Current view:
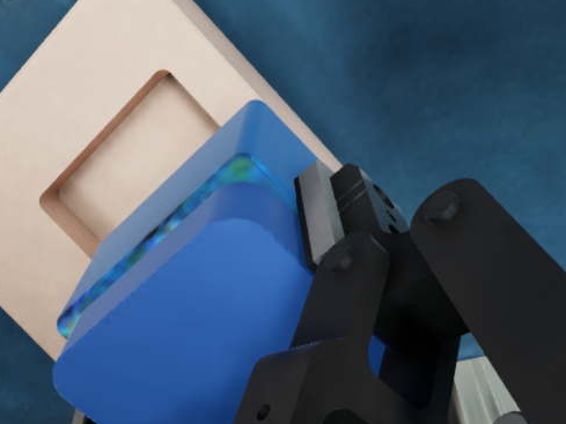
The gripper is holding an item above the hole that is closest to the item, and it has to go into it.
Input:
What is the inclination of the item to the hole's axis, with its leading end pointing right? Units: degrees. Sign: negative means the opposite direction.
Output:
-5.6
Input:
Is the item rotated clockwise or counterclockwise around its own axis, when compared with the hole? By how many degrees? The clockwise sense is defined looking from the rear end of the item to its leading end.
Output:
Clockwise, 0.7 degrees
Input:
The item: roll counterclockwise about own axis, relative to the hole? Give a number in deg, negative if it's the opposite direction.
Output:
-0.7
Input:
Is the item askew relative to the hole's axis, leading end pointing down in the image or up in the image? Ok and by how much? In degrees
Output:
Up, 11.4 degrees
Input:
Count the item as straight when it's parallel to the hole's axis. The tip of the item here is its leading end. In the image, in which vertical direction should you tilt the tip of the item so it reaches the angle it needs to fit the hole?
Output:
Down
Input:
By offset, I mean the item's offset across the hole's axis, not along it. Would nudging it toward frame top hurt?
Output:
No
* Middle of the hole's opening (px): (165, 209)
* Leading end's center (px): (253, 252)
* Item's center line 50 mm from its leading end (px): (239, 357)
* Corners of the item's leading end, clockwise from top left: (96, 246), (256, 93), (415, 259), (251, 379)
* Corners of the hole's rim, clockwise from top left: (163, 64), (304, 217), (167, 337), (35, 201)
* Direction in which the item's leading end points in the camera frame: [0.08, -0.48, 0.88]
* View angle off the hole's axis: 20.8 degrees
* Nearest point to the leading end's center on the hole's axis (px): (137, 230)
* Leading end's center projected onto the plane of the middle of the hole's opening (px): (267, 228)
